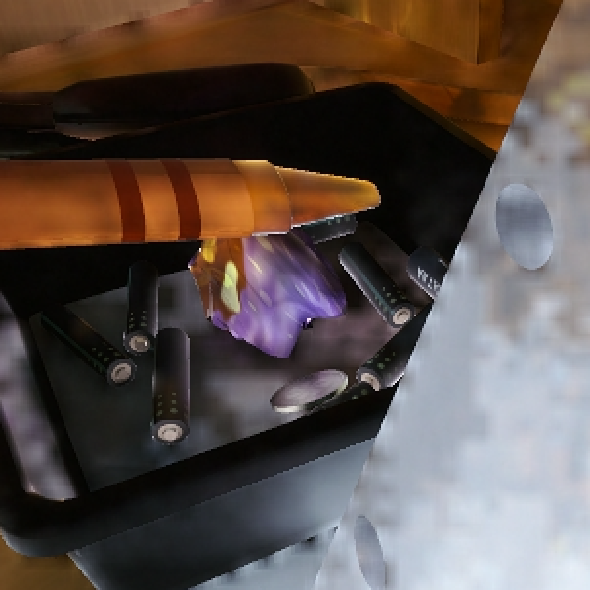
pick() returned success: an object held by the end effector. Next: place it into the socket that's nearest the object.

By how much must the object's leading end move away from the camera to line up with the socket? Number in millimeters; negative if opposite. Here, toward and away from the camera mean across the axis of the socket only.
0.6
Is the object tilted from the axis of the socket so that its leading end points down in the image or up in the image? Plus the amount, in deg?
11° up
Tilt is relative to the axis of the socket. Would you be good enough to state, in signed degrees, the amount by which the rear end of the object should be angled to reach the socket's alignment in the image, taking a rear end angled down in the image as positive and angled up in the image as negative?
-11°
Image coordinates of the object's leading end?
(374, 193)
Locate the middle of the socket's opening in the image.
(522, 225)
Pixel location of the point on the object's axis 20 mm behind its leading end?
(181, 198)
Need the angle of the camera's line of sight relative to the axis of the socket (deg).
56
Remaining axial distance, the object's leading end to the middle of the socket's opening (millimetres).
19.7 mm
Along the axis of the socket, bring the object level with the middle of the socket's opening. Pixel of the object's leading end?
(525, 224)
